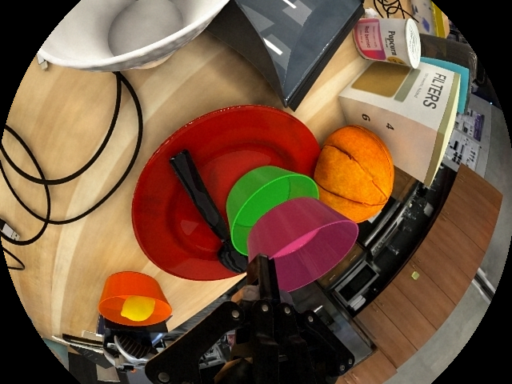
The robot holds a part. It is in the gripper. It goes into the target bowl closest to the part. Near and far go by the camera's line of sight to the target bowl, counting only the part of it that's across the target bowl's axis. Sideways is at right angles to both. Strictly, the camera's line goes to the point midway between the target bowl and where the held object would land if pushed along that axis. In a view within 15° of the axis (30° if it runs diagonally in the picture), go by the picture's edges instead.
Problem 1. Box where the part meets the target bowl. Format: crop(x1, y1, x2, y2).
crop(200, 150, 360, 310)
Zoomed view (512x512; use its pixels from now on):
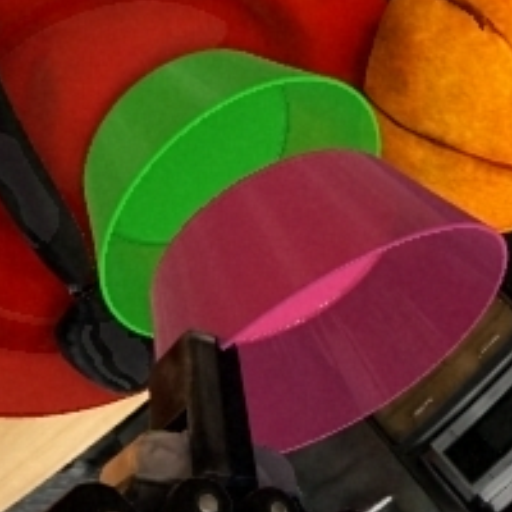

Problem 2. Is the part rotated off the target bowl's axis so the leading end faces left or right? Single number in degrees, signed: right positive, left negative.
+9

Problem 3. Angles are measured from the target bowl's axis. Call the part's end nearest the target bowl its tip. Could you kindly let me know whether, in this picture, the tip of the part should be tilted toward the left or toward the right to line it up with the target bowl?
The tip should be tilted toward the left.
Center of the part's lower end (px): (281, 256)
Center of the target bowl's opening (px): (255, 225)
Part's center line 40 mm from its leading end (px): (337, 346)
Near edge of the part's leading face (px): (221, 187)
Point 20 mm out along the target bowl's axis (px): (287, 261)
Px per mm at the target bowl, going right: 2.8
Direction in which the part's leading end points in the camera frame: [-0.32, -0.58, 0.75]
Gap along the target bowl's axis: 16 mm
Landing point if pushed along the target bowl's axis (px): (256, 228)
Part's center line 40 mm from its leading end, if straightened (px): (354, 336)
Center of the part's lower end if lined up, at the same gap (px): (280, 253)
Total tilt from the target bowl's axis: 9°
